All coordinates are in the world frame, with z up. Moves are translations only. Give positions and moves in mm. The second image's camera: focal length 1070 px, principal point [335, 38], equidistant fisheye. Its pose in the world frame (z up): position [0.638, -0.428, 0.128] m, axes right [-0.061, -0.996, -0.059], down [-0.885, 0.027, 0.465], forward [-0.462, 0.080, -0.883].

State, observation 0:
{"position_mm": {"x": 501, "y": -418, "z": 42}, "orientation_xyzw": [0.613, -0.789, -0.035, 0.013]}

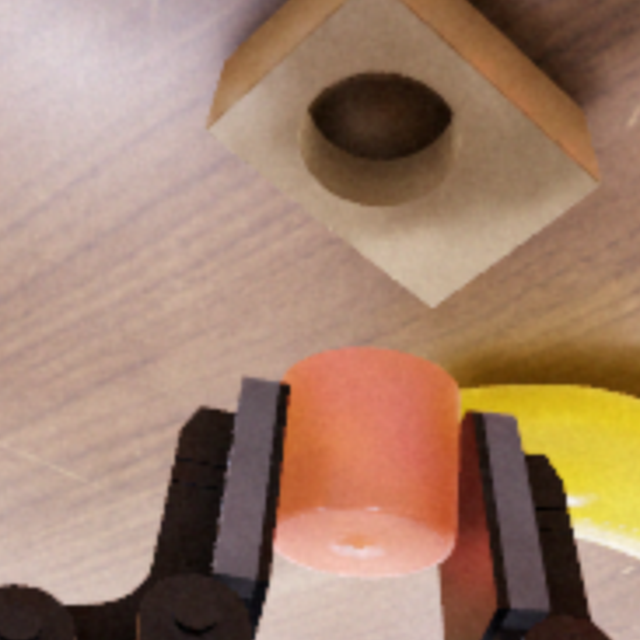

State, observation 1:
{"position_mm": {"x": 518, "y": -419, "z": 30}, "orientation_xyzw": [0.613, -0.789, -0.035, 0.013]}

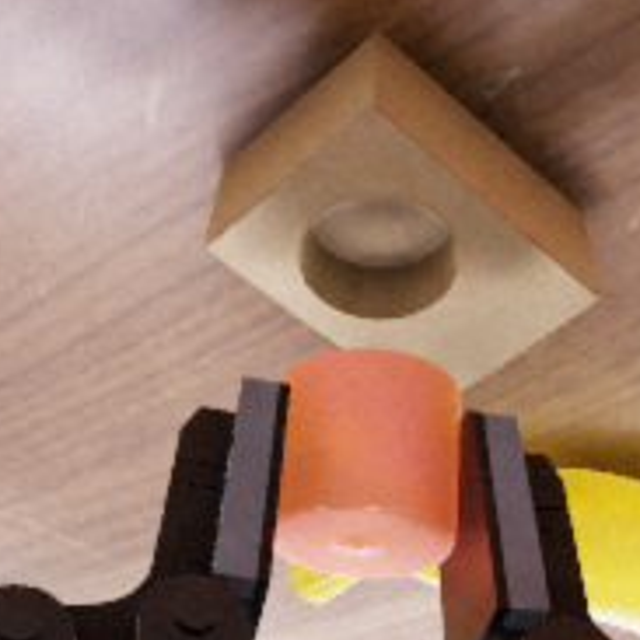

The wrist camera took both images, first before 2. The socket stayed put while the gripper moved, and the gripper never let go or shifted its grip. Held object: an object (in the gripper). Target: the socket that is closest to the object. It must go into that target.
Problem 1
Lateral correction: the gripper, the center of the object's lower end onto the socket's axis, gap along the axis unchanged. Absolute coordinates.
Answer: {"x": 518, "y": -419, "z": 30}
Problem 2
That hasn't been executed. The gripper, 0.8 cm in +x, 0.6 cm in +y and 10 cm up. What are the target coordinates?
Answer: {"x": 526, "y": -413, "z": 130}
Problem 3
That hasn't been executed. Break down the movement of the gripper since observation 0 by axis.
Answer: {"x": 17, "y": -1, "z": -12}
